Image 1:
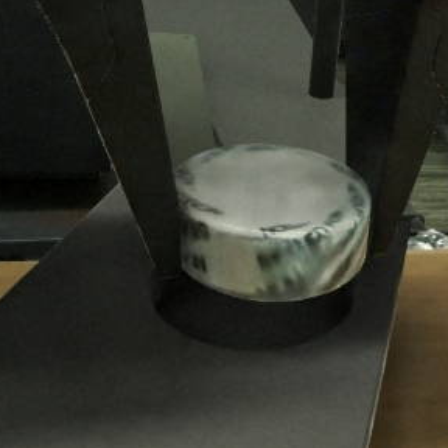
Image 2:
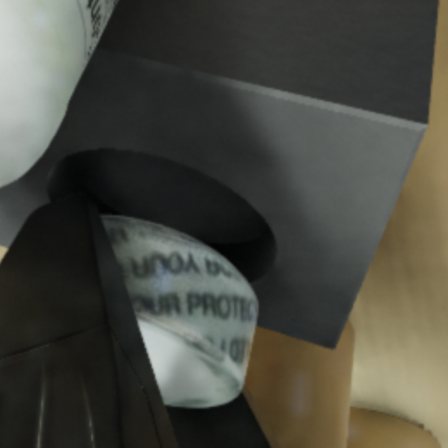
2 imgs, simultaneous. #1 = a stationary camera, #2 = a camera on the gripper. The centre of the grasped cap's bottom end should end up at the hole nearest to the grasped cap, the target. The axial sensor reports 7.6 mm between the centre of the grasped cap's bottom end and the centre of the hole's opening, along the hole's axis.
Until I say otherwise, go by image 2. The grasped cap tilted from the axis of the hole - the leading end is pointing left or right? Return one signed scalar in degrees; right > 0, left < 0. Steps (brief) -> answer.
Leading end at (149, 269)
10 mm back along its center line: (133, 323)
If it were straight, that would be at (131, 322)
The difference has a component of 2.3 px right
At about 5.99 px/mm, that's 2.3 / 5.99 = 0.4 mm
Its back end leans asin(0.4 / 10) = 2° that way, so its leading end points left
Answer: -2
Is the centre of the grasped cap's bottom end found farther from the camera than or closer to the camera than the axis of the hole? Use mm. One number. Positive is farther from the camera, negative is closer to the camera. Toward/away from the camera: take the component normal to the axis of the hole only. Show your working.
Image 2: leading end at (149, 269), hole at (157, 223)
Image 1: leading end at (271, 251), hole at (256, 280)
Let g be the gap along the axis, d the offset away from image 2's camera, and s the offset to the right in image 2
s ≈ 1.2 mm
In image 2 it looks 7.9 mm out along the axis: 0.89 g + 0.46 d = 7.9
In image 1 it looks 2.8 mm across the axis (right is positive): 0.91 d + 0.42 s = 2.8
Solving: g = 7.6 mm, d = 2.5 mm
Answer: +2.5
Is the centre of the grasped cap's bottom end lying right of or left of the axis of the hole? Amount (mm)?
1.2 mm right
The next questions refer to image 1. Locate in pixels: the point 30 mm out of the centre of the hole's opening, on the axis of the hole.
(260, 155)
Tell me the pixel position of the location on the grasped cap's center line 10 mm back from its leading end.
(273, 210)
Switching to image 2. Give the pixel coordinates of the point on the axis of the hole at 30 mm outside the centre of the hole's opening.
(100, 388)
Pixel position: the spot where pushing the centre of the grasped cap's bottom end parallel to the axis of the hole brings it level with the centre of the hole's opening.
(161, 232)
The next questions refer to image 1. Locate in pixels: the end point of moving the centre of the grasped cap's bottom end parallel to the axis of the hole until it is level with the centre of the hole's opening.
(269, 280)
